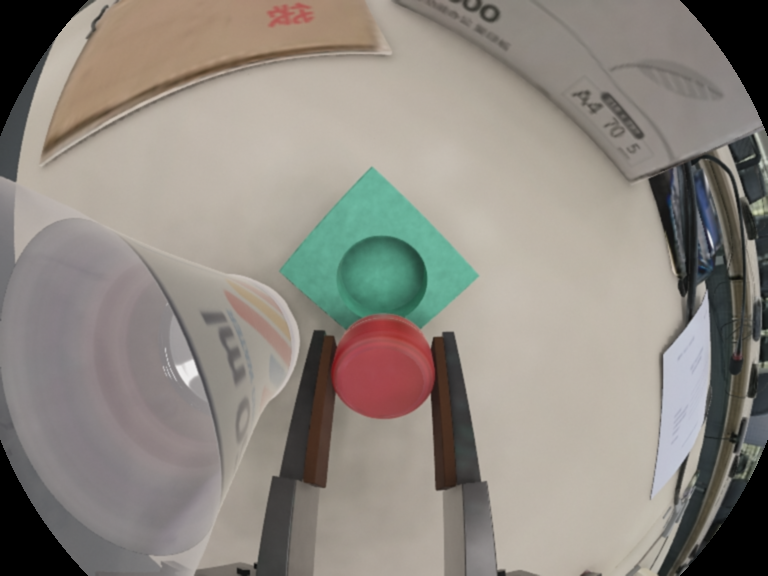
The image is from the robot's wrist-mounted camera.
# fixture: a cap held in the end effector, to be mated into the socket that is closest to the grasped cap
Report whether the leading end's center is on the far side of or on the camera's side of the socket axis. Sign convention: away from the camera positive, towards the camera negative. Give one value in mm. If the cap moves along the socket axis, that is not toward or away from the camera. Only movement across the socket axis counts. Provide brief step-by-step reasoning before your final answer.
Leading end at x=383, y=355, socket at x=381, y=281
Gap along the axis ≈ 14.2 mm
Pushed straight in, it lands at x=384, y=335
Its miss has a component of 54.4 px away from the camera
Scale that way ≈ 2.42 px/mm
Offset = 54.4 / 2.42 = 22.5 mm
Answer: 22.5
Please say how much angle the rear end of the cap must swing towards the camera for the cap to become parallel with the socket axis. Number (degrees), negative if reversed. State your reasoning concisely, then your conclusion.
Leading end at x=383, y=355
10 mm back along its center line: x=383, y=370
If it were straight, that would be at x=383, y=372
The difference has a component of 2.1 px towards the camera
At about 2.49 px/mm, that's 2.1 / 2.49 = 0.8 mm
Its rear end leans asin(0.8 / 10) = 5° that way, so its leading end points away from the camera
Answer: -5
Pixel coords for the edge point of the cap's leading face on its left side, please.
x=338, y=352
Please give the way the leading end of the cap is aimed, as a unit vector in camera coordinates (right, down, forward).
[0.02, -0.26, 0.97]
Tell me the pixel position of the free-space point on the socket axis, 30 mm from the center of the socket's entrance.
x=378, y=316
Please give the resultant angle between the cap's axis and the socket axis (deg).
5
